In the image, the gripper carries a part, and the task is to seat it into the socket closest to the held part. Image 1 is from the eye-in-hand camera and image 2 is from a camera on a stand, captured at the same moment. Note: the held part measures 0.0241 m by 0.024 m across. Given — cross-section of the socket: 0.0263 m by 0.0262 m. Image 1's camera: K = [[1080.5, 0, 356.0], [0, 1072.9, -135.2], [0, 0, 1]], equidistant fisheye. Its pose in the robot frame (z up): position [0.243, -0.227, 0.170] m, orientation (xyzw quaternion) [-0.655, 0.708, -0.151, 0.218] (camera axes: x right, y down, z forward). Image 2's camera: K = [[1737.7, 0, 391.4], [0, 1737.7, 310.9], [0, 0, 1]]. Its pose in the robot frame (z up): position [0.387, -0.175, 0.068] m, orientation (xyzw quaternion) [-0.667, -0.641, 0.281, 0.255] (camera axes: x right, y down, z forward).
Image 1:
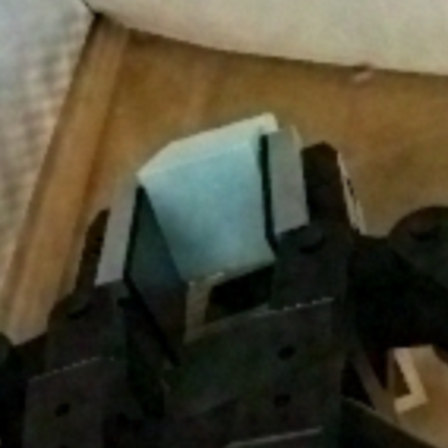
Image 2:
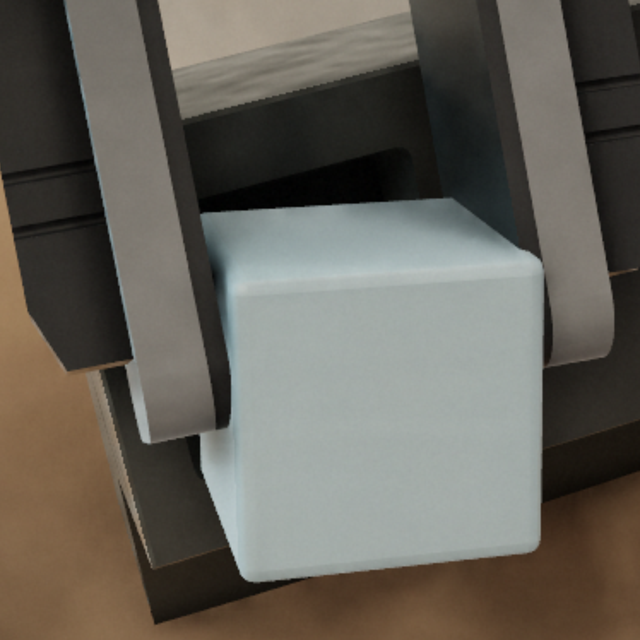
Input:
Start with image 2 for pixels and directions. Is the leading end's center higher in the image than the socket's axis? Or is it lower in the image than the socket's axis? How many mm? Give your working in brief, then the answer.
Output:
Leading end at (330, 336), socket at (302, 315)
Gap along the axis ≈ 8.0 mm
Pushed straight in, it lands at (308, 311)
Its miss has a component of 3.4 px up in the image
Scale that way ≈ 10.4 px/mm
Offset = 3.4 / 10.4 = 0.3 mm
=> 0.3 mm higher
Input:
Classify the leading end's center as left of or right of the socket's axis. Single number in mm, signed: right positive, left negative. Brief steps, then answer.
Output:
Leading end at (330, 336), socket at (302, 315)
Gap along the axis ≈ 8.0 mm
Pushed straight in, it lands at (308, 311)
Its miss has a component of 6.6 px right
Scale that way ≈ 10.59 px/mm
Offset = 6.6 / 10.59 = 0.6 mm
=> 0.6
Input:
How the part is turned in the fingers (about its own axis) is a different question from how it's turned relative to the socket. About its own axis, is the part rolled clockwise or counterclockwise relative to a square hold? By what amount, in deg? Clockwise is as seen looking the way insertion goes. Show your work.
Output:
Across its leading end, its midline runs from (194, 346) to (461, 326)
Square in the fingers, that would run from (195, 360) to (460, 312)
So it's rolled about 6° clockwise
=> 6 degrees clockwise
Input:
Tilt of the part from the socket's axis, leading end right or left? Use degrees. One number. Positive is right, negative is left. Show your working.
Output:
Leading end at (330, 336)
20 mm back along its center line: (381, 407)
If it were straight, that would be at (394, 409)
The difference has a component of 12.5 px left
At about 12.48 px/mm, that's 12.5 / 12.48 = 1.0 mm
Its rear end leans asin(1.0 / 20) = 3° that way, so its leading end points right
=> 3
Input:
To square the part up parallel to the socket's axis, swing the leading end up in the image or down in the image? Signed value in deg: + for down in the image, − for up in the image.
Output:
-1
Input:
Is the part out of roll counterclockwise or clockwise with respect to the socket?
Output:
clockwise
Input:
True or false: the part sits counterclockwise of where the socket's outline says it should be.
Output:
False.
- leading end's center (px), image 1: (247, 250)
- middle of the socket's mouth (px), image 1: (266, 283)
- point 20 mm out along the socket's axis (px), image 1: (227, 195)
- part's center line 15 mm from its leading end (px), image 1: (221, 183)
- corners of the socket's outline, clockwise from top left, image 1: (211, 286), (324, 244), (329, 279), (201, 326)
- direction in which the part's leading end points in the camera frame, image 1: [0.33, 0.94, -0.04]
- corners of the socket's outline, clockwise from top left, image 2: (129, 217), (409, 143), (460, 405), (197, 484)
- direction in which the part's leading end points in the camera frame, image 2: [-0.23, -0.26, 0.94]
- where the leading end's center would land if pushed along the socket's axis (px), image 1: (263, 285)
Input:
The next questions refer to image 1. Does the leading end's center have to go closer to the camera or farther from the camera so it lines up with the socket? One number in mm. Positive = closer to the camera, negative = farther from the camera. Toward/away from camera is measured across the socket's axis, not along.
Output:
-0.1
